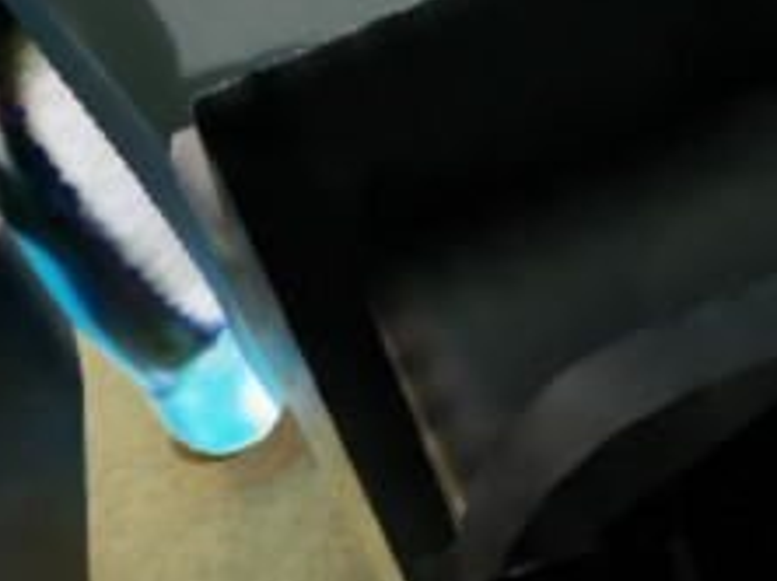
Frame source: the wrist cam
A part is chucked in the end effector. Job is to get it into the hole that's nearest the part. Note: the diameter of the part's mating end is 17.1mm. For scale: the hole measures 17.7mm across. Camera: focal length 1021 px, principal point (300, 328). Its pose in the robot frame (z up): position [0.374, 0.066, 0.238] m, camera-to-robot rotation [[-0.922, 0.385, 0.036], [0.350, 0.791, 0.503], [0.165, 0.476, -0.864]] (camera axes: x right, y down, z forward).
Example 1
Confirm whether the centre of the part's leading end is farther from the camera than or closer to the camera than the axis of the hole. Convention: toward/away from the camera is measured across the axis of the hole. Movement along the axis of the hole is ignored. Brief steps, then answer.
Leading end at (234, 410), hole at (226, 420)
Gap along the axis ≈ 6.5 mm
Pushed straight in, it lands at (252, 445)
Its miss has a component of 34.5 px closer to the camera
Scale that way ≈ 3.99 px/mm
Offset = 34.5 / 3.99 = 8.6 mm
Answer: Closer

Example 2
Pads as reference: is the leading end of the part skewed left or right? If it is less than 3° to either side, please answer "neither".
neither

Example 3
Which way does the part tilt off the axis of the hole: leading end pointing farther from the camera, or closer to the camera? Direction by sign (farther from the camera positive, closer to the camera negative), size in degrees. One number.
21

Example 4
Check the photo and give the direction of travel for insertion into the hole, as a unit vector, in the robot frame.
[0.00, 1.00, 0.00]

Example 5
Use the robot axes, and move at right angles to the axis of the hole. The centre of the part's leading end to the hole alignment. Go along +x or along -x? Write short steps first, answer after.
Move right ≈ -1.7 mm, along [-0.99, 0.00, -0.16]
Move farther from the camera ≈ 8.6 mm, along [0.16, 0.00, -0.99]
x: -1.7 × -0.99 + 8.6 × 0.16 = 3.1 mm
Answer: +x

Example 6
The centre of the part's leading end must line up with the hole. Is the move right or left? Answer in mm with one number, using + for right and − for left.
-1.7

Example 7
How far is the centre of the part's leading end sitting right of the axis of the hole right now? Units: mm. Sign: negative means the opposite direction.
1.7

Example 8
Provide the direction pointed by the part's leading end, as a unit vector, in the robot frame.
[-0.01, 0.93, -0.36]

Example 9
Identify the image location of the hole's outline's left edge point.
(170, 449)

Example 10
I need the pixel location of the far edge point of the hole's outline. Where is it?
(211, 391)

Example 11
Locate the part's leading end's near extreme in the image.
(256, 449)

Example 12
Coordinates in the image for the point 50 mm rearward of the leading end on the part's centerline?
(62, 148)

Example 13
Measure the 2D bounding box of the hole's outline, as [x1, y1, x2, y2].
[169, 380, 283, 464]

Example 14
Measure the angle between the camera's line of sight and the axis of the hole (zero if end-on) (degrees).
57°
